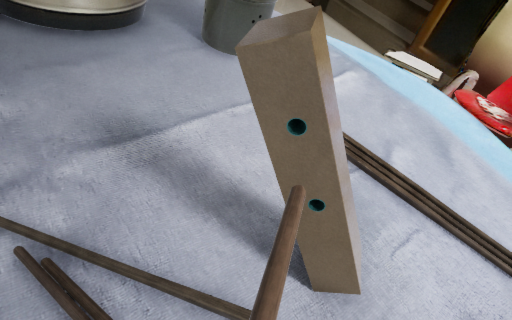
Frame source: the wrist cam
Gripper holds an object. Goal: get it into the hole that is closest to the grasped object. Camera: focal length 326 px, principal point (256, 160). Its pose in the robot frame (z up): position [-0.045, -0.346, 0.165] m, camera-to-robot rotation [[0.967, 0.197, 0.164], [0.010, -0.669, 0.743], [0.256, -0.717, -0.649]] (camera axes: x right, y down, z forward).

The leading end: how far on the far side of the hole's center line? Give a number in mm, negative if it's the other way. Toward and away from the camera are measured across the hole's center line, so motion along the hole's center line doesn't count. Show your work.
Leading end at (299, 189), hole at (296, 126)
Gap along the axis ≈ 34.8 mm
Pushed straight in, it lands at (313, 126)
Its miss has a component of 4.8 px toward the camera
Scale that way ≈ 2.3 px/mm
Offset = 4.8 / 2.3 = 2.1 mm
=> -2.1
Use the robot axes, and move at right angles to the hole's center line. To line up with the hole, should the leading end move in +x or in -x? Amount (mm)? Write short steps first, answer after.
Move right ≈ -5.8 mm, along [0.96, -0.25, 0.14]
Move away from the camera ≈ 2.1 mm, along [0.14, -0.04, -0.99]
x: -5.8 × 0.96 + 2.1 × 0.14 = -5.3 mm
=> 5.3 mm -x
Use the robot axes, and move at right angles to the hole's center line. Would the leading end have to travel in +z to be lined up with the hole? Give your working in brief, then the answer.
Move right ≈ -5.8 mm, along [0.96, -0.25, 0.14]
Move away from the camera ≈ 2.1 mm, along [0.14, -0.04, -0.99]
z: -5.8 × 0.14 + 2.1 × -0.99 = -2.9 mm
=> no
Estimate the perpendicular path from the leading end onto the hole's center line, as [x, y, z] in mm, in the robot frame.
[-5.3, 1.3, -2.9]
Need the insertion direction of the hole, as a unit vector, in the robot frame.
[0.25, 0.97, 0.00]
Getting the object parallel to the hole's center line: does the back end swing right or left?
right
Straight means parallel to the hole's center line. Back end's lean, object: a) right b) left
b
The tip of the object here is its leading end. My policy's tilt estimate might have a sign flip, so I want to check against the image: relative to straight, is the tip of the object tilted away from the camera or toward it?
The tip is tilted away from the camera.
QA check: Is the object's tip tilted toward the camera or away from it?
The tip is tilted 3° away from the camera.
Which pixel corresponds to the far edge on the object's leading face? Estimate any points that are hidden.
(297, 194)
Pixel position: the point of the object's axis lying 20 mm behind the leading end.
(284, 240)
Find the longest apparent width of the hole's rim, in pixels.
19
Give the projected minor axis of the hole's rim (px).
16
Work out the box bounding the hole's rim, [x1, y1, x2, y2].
[287, 118, 306, 134]
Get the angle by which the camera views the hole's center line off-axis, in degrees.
33
